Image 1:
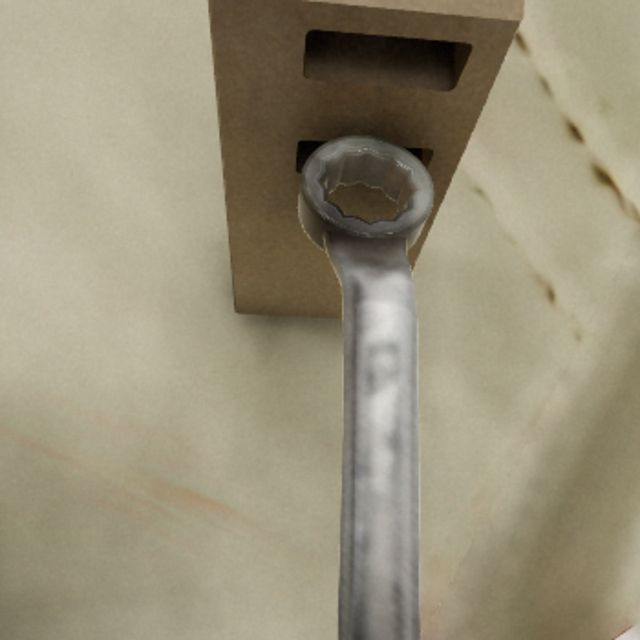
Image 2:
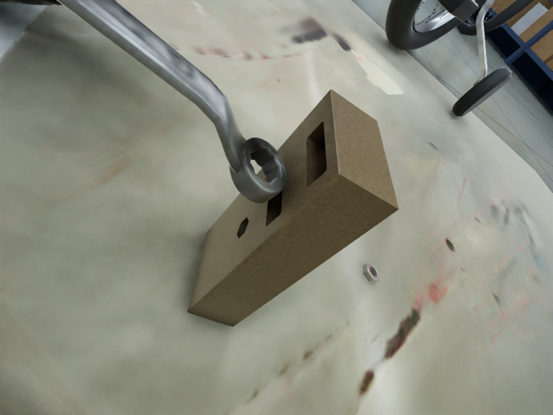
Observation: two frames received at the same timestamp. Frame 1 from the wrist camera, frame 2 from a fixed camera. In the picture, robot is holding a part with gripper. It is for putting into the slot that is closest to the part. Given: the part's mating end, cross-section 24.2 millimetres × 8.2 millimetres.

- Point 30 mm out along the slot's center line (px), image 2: [198, 154]
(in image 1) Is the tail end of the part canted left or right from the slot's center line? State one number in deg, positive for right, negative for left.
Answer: 0
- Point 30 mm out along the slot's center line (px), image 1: [363, 324]
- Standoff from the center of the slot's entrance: 1 mm
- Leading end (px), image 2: [279, 185]
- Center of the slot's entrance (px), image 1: [363, 161]
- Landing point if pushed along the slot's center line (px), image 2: [281, 186]
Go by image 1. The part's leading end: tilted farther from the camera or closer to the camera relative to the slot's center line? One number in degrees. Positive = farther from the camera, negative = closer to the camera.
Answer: 8
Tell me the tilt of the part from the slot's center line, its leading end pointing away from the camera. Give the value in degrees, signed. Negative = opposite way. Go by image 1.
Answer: 8
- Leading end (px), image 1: [363, 151]
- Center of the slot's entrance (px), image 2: [275, 194]
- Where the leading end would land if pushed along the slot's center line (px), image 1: [363, 146]
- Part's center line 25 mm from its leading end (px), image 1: [364, 280]
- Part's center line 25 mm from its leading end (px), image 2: [222, 143]
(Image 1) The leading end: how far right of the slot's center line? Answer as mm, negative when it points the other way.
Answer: 0
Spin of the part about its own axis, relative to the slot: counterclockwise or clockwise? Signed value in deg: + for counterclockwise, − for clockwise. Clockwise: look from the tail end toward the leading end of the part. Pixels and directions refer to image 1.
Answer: -1
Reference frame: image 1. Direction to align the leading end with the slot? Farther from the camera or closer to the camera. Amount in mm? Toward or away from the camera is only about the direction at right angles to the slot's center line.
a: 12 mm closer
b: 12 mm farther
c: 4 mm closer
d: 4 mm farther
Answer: d
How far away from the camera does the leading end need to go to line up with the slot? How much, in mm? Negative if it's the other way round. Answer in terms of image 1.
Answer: 4
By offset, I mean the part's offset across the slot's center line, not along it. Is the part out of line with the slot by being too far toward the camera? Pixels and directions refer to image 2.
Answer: Yes
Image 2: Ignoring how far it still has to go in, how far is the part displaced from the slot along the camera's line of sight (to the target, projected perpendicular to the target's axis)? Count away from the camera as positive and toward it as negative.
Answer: -2 mm
